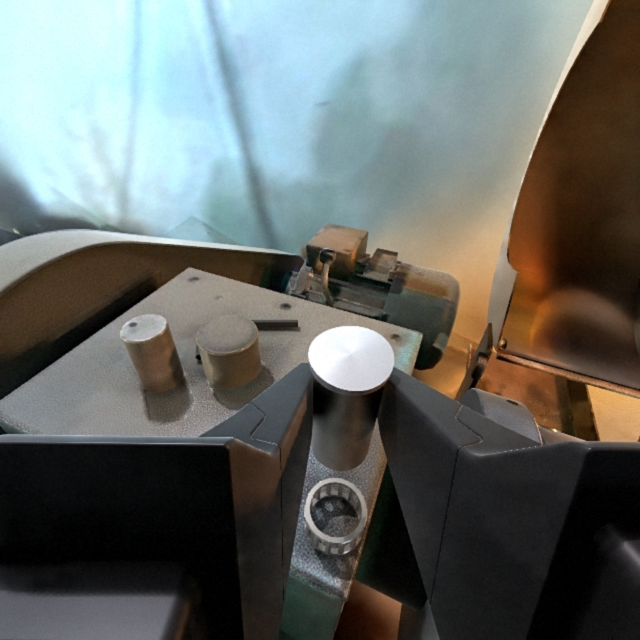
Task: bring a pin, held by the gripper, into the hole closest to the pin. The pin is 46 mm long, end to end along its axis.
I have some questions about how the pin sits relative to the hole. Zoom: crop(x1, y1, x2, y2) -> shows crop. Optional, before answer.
crop(190, 290, 520, 620)
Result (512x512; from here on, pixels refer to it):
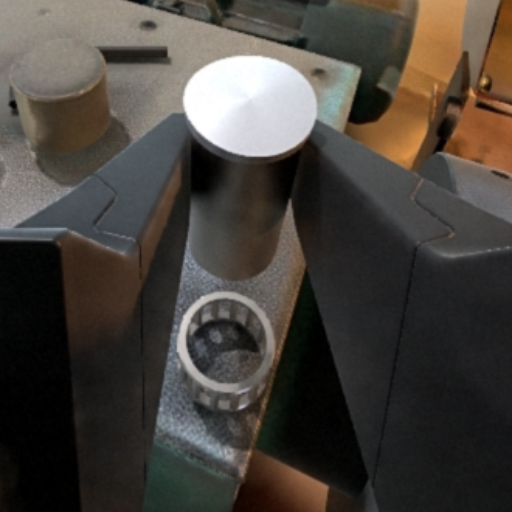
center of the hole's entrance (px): [226, 338]
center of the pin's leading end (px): [232, 237]
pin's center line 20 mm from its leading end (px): [238, 187]
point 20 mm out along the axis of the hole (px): [231, 301]
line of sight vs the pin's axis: 28°
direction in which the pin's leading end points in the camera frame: [-0.02, 0.73, 0.68]

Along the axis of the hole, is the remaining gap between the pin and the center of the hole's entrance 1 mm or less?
no
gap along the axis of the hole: 34.9 mm
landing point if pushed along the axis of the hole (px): [222, 309]

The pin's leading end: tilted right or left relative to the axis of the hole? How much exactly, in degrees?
0°

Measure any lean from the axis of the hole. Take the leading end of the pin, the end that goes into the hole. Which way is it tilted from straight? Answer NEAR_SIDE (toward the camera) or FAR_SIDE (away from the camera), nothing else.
FAR_SIDE

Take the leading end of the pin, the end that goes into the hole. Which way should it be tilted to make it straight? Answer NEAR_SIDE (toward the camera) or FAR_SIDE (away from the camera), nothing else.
NEAR_SIDE

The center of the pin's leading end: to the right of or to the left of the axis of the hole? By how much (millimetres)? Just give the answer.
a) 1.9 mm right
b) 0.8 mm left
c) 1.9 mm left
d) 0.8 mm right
c

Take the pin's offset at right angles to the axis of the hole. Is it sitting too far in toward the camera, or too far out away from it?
Too far out away from it
